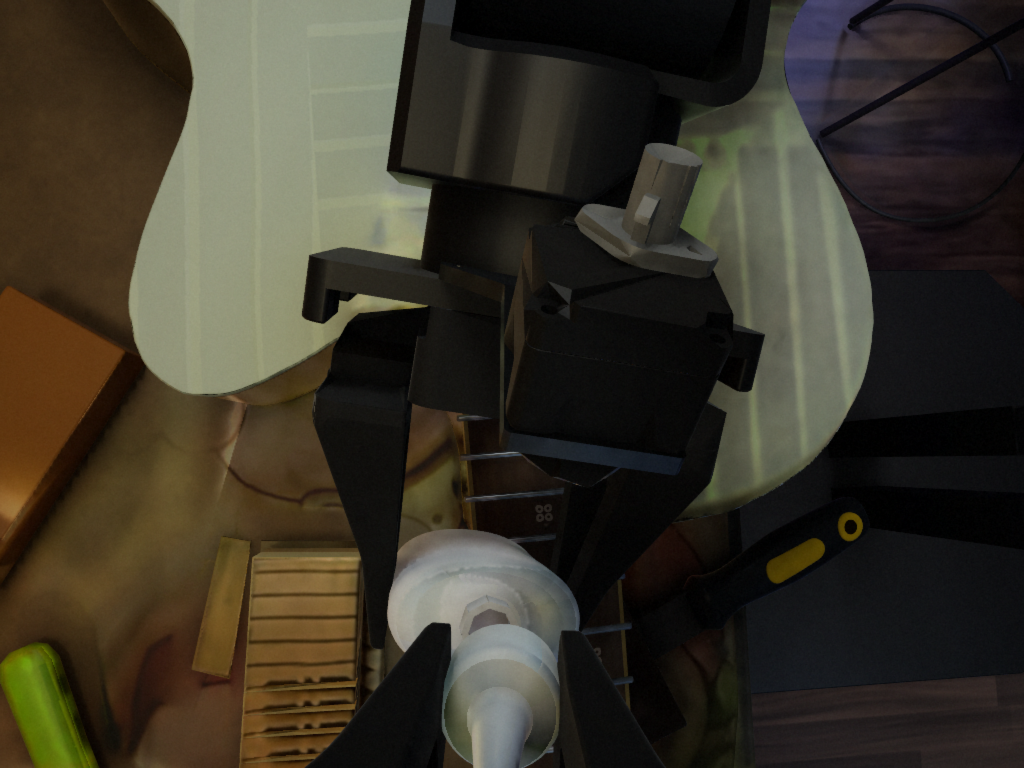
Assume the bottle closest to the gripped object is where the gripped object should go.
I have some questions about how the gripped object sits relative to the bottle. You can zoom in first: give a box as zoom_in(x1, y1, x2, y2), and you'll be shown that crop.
zoom_in(320, 458, 630, 768)
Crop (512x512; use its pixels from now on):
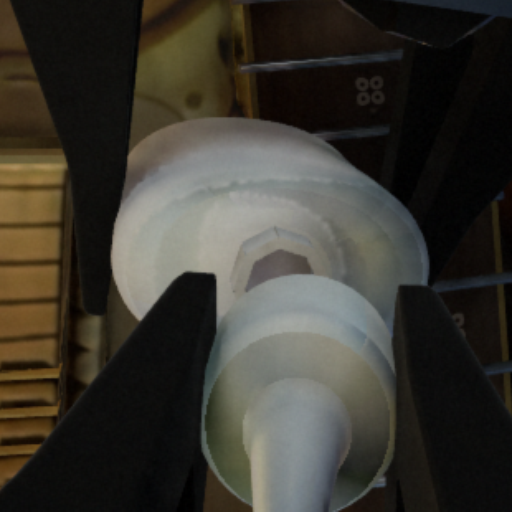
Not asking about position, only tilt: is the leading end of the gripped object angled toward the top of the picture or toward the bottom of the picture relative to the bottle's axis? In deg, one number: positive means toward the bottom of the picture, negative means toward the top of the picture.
-5
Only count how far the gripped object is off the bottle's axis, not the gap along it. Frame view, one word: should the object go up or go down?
down
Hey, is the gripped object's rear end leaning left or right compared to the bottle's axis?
left
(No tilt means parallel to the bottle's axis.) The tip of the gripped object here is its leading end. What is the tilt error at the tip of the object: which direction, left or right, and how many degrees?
Right, 9°
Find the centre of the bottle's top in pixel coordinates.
(282, 286)
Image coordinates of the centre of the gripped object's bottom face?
(302, 369)
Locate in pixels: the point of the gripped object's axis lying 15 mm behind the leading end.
(296, 444)
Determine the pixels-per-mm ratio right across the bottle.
7.8
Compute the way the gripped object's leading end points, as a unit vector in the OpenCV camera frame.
[0.02, 0.01, 1.00]
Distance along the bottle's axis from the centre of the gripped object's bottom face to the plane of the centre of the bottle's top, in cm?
Can't tell exactly from nearly end-on: roughly 3.80 to 5.60 cm. A side view would settle it.
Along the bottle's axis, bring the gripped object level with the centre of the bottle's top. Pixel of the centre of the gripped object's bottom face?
(253, 252)
